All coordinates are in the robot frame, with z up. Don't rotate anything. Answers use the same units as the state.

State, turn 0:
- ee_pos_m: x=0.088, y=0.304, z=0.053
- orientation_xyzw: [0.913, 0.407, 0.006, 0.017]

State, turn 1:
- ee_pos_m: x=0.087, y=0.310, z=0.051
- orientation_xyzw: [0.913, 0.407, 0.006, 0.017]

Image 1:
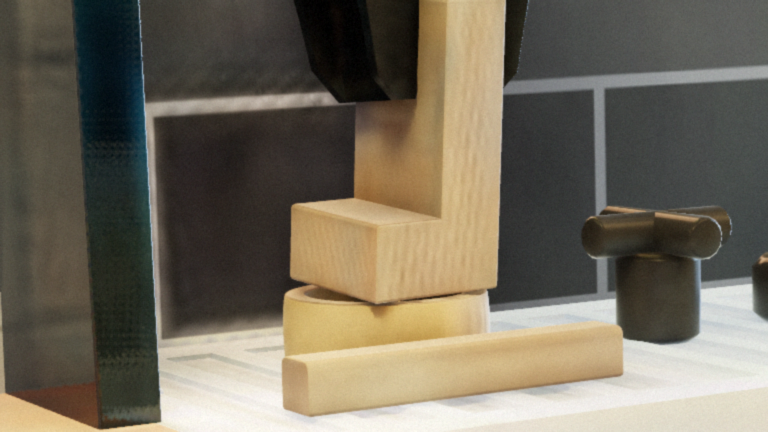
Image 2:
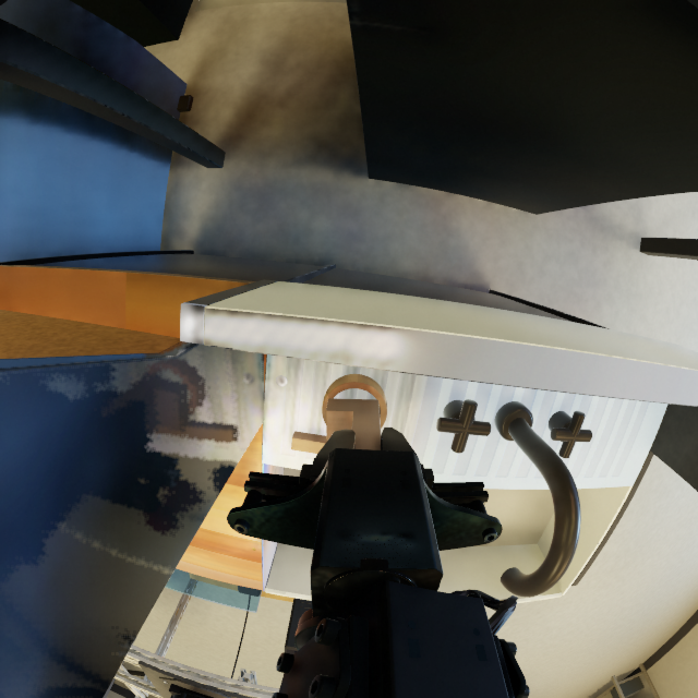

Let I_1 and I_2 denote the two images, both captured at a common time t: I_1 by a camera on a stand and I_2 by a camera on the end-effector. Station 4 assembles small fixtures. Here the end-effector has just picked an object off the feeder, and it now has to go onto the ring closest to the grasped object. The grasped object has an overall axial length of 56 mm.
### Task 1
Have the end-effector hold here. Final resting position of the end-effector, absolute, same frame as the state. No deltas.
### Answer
x=0.087, y=0.310, z=0.051
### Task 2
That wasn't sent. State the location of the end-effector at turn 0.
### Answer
x=0.088, y=0.304, z=0.053
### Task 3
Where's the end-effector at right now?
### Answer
x=0.087, y=0.310, z=0.051
